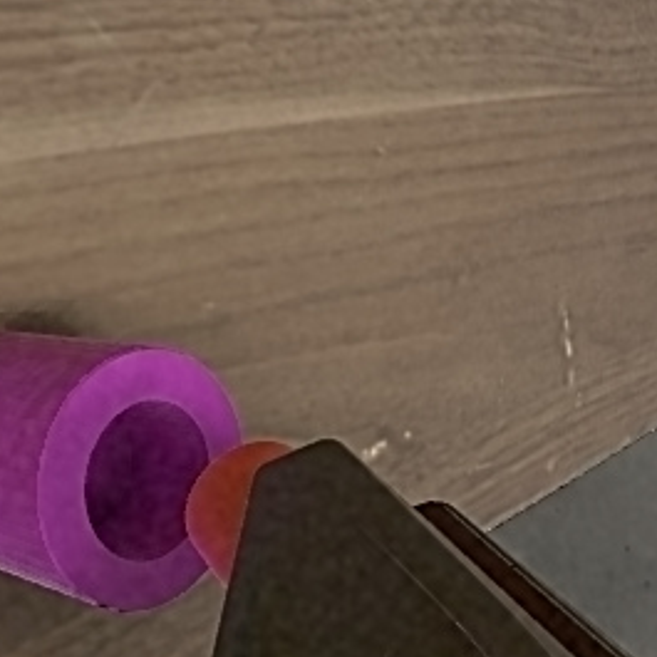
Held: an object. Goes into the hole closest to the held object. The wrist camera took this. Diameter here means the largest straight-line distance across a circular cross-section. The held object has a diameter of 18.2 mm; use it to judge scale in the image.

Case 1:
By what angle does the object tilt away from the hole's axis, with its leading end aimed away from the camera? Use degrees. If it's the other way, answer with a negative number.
12
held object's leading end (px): (249, 501)
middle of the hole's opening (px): (149, 481)
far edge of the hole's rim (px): (207, 494)
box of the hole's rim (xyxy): [84, 399, 209, 561]
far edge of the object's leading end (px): (302, 519)
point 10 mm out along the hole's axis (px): (197, 492)
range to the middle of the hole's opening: 16.7 cm
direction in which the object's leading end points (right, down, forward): [-0.49, -0.44, 0.75]
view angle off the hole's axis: 41 degrees
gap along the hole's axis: 19.0 mm
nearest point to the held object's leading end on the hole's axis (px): (244, 503)
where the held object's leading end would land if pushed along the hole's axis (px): (154, 480)
